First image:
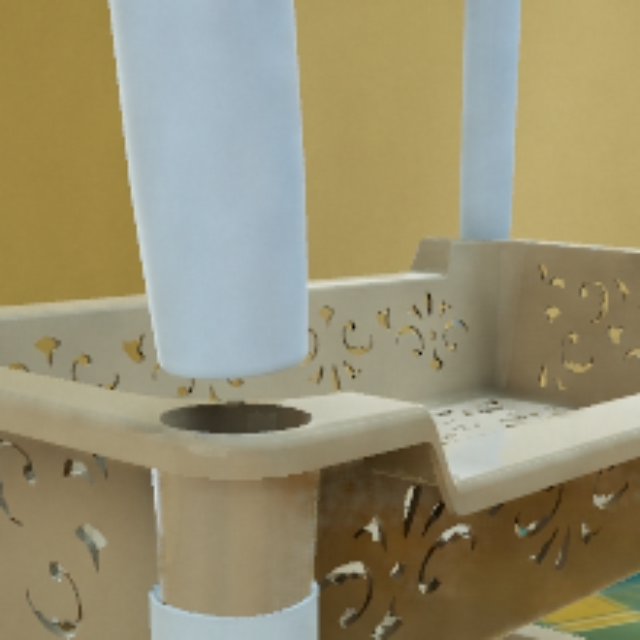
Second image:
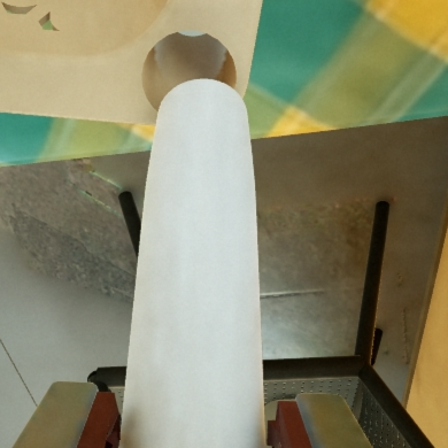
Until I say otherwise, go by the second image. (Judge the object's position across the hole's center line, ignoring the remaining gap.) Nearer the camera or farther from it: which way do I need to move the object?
Nearer the camera.
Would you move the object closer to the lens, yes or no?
Yes
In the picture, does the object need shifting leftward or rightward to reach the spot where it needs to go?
It needs shifting leftward.
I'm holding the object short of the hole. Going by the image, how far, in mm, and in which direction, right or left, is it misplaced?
3 mm, right
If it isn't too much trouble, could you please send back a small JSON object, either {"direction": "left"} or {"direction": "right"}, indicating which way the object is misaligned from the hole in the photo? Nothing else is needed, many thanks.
{"direction": "right"}
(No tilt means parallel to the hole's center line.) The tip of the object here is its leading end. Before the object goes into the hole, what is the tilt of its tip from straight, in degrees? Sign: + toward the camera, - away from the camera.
+7°
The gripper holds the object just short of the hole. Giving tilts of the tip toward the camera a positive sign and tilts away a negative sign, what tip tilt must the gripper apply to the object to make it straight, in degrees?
-7°
